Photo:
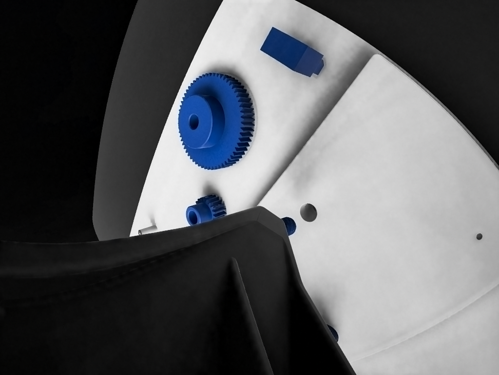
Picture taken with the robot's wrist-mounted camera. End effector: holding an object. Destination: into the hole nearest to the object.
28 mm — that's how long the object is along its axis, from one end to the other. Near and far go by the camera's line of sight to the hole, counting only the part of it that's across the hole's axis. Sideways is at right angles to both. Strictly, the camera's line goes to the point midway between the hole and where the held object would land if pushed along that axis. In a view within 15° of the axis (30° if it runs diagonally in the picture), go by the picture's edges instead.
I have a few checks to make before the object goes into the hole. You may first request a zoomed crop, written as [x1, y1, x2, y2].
[260, 160, 360, 260]
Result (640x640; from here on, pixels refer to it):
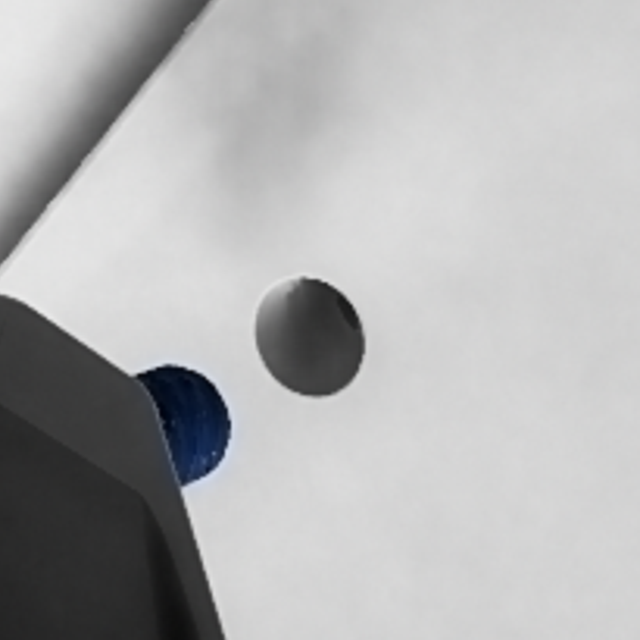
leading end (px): (175, 424)
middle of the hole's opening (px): (307, 337)
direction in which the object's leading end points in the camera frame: [0.51, -0.02, 0.86]
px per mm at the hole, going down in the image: 13.5
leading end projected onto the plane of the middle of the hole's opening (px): (277, 362)

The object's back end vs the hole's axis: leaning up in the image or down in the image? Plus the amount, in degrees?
up, 3°

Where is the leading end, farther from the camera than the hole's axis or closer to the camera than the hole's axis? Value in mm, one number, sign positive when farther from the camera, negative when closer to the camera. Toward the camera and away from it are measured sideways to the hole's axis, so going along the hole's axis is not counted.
3

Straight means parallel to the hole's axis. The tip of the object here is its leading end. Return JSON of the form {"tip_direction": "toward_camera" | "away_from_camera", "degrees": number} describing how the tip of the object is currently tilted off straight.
{"tip_direction": "away_from_camera", "degrees": 13}

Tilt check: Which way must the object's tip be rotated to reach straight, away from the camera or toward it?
The tip must be rotated 13° toward the camera.
